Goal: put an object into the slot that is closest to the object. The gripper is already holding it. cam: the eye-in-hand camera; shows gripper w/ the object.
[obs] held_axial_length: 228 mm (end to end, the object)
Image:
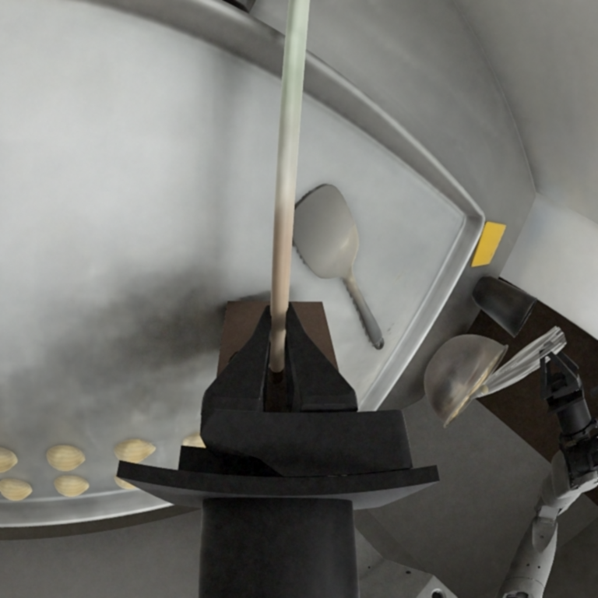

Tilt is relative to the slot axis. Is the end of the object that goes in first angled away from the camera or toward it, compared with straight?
toward

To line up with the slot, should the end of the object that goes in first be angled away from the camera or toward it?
away

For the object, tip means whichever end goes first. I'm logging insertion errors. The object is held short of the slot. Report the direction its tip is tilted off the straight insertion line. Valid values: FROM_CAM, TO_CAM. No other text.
TO_CAM
